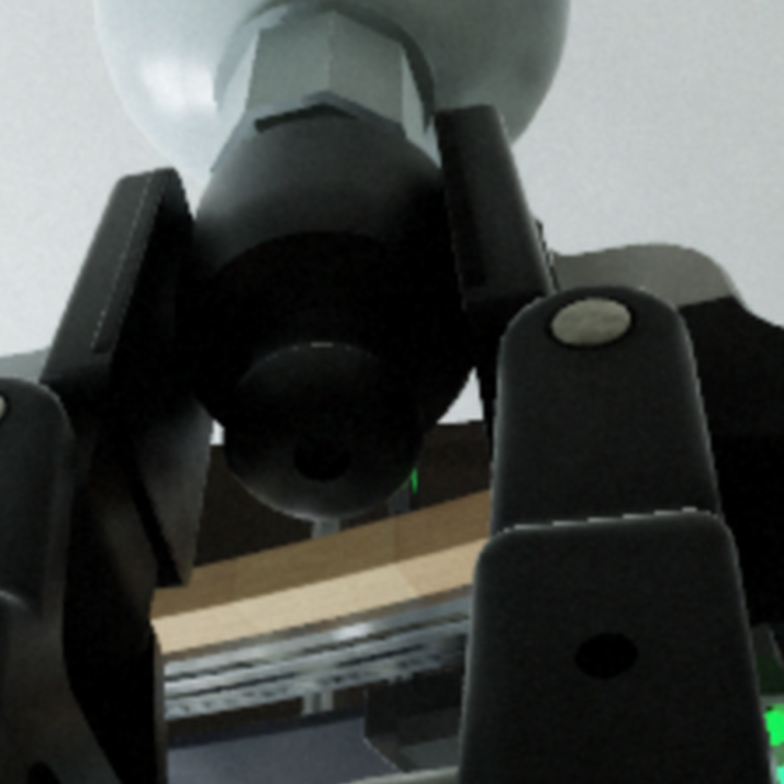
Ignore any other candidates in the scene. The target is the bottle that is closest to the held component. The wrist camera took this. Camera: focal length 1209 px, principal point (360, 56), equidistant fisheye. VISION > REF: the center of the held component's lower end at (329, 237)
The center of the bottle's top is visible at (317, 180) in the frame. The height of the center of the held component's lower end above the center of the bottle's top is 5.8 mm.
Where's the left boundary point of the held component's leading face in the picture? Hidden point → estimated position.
(195, 227)

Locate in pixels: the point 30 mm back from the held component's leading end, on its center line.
(323, 408)

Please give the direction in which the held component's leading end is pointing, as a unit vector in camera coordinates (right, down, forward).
[-0.01, -0.32, 0.95]

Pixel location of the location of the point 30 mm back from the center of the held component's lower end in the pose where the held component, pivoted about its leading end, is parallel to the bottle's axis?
(316, 465)

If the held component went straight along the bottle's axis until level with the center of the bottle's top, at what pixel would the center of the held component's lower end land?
(331, 201)

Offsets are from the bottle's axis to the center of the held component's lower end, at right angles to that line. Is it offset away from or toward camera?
Away

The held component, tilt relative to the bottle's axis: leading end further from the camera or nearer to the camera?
Further

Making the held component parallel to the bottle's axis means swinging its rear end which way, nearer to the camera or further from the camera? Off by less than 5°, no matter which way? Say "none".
Further

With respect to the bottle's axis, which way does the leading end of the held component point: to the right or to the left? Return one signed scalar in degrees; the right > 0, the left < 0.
-1
